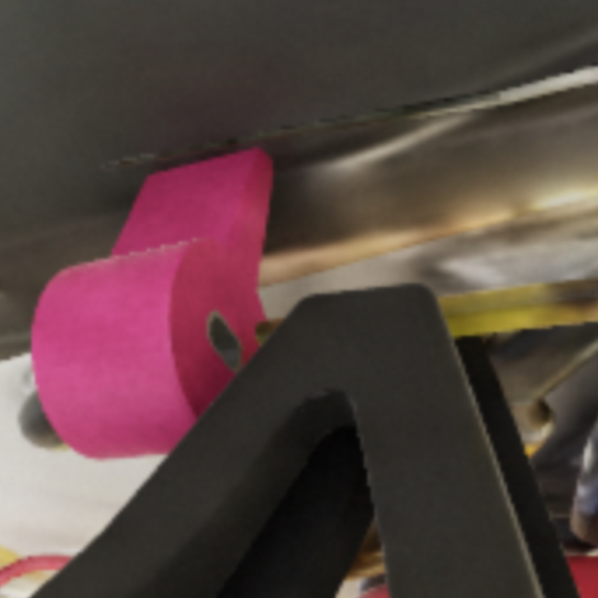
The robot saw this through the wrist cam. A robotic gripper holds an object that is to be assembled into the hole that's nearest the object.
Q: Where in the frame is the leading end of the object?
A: (262, 340)
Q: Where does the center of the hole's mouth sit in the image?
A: (225, 342)
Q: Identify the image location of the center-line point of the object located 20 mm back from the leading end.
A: (437, 320)
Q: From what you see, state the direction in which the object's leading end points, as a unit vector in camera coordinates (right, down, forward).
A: [-0.90, 0.12, 0.42]
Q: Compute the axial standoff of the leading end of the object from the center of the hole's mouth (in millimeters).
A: 1.5 mm
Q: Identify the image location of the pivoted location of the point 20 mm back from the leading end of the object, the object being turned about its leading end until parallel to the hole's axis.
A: (436, 312)
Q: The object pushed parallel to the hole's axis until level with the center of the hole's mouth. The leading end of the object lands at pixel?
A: (250, 342)
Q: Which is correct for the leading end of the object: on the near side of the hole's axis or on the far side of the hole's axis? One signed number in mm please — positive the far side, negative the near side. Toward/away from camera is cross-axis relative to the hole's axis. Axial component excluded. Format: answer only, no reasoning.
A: 5.9
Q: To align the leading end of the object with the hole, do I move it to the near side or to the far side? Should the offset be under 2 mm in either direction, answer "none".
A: Near side
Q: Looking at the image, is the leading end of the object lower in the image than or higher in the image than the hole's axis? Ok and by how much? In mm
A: Lower, 0.4 mm
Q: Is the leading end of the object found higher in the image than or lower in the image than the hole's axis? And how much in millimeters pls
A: Lower, 0.4 mm
